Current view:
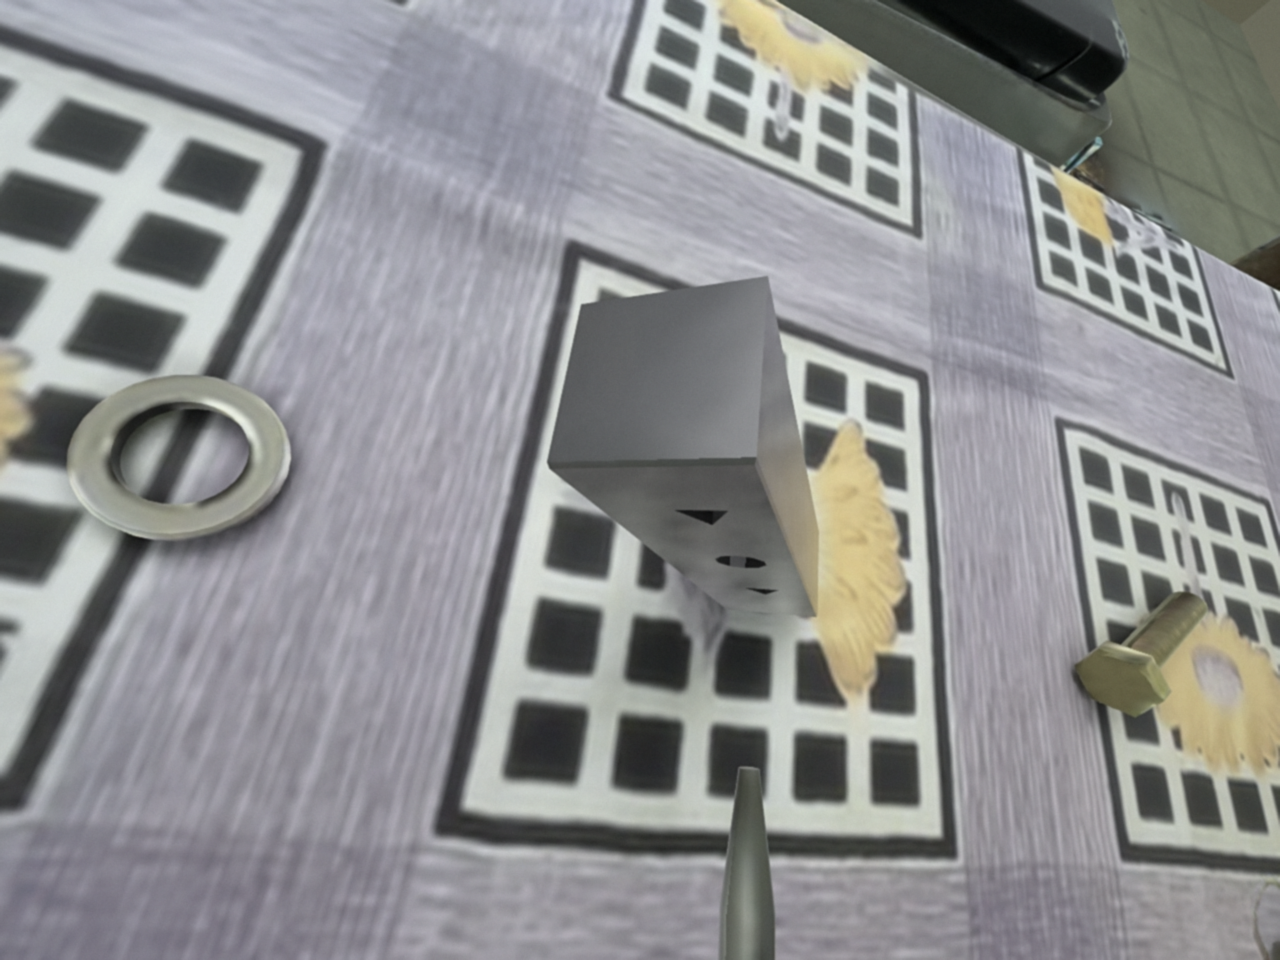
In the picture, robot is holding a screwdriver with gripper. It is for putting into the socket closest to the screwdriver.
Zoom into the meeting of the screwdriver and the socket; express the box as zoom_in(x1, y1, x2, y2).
zoom_in(510, 450, 940, 880)
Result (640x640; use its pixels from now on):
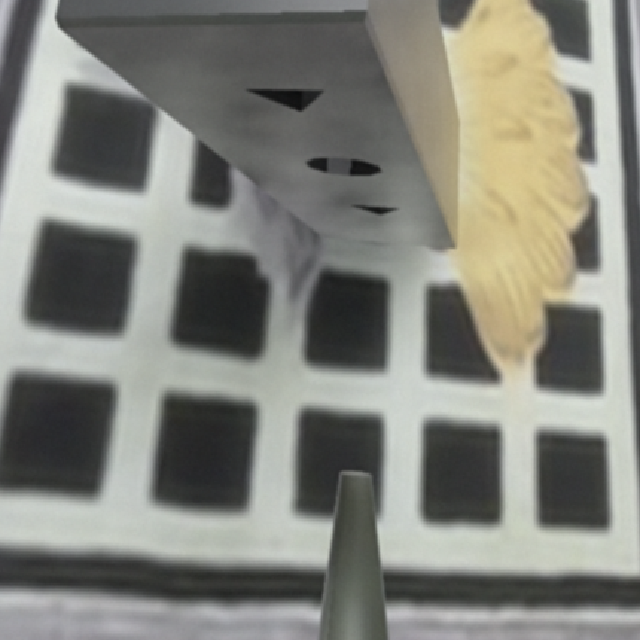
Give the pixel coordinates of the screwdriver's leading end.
(356, 473)
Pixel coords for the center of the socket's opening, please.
(343, 166)
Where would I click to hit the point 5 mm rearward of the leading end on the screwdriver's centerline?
(354, 542)
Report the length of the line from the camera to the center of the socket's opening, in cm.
7.9 cm
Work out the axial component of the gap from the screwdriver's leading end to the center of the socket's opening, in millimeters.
26.1 mm
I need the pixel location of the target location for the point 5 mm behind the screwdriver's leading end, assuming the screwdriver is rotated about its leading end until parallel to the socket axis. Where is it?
(352, 541)
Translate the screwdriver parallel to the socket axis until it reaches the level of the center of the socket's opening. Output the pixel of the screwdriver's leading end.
(373, 166)
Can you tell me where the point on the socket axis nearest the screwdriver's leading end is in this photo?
(322, 465)
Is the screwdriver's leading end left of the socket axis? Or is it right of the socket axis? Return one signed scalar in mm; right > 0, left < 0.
2.8
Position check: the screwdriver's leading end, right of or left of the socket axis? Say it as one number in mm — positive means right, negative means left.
2.8
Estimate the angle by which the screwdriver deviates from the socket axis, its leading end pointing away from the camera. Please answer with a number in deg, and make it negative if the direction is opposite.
-1
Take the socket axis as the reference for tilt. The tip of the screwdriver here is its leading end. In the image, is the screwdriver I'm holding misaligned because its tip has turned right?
No
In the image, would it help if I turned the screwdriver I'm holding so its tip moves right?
Yes
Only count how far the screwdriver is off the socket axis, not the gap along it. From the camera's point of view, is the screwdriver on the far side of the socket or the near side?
The near side
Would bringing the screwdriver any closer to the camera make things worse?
Yes
